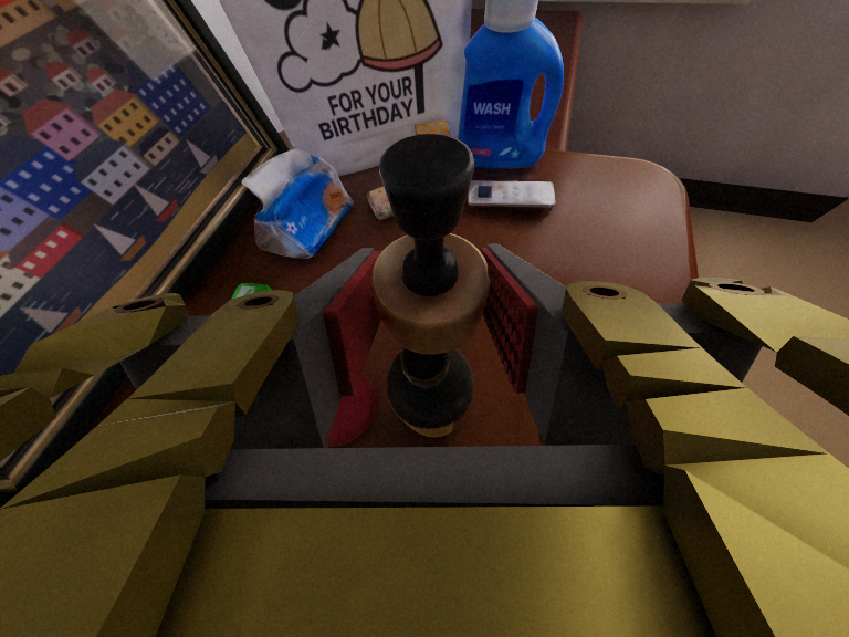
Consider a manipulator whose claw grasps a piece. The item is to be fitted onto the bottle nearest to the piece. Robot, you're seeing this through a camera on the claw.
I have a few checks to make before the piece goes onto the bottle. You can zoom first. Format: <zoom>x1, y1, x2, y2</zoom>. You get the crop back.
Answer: <zoom>240, 120, 620, 500</zoom>
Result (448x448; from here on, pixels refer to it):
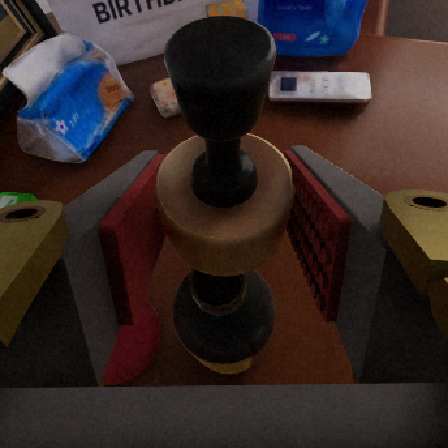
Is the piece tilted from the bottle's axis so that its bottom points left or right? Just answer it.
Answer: Left
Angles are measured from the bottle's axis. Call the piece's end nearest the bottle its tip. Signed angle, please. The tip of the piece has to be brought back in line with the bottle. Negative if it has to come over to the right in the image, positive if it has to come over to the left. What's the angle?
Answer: -2°
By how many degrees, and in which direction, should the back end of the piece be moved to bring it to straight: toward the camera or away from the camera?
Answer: 2°, toward the camera
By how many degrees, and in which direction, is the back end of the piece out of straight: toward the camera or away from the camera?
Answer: 2°, away from the camera
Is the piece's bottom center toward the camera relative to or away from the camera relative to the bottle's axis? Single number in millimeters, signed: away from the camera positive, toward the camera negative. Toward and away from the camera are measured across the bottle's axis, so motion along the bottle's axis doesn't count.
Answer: -9.0
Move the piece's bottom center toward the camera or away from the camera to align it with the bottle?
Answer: Away
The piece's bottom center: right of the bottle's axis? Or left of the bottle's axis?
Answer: Right
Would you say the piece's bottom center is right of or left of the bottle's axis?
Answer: Right
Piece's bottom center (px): [225, 223]
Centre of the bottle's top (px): [217, 279]
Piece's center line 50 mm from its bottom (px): [220, 85]
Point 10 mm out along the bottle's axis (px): [215, 273]
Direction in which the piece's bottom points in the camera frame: [0.04, 0.48, 0.87]
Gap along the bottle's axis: 79.6 mm
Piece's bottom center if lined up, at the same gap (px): [200, 202]
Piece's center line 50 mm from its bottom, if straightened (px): [212, 94]
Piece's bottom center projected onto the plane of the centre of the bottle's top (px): [232, 293]
